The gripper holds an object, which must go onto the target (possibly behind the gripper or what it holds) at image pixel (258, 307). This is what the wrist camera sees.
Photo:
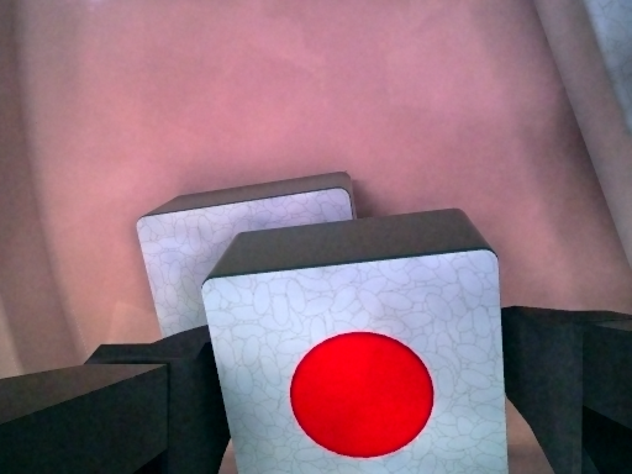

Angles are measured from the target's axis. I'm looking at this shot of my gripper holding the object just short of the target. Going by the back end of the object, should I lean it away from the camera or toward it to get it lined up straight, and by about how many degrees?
Toward the camera, 3°
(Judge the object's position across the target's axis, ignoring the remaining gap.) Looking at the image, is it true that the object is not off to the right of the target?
No
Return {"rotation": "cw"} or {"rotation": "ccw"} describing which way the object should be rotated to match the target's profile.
{"rotation": "ccw"}
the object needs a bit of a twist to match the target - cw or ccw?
ccw
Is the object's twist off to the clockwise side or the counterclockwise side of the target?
clockwise
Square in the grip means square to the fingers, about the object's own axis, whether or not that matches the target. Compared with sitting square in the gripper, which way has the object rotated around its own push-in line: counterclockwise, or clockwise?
It has rotated counterclockwise, by 2 degrees.
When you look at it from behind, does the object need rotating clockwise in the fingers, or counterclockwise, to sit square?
clockwise
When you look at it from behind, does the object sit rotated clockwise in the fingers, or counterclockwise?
counterclockwise
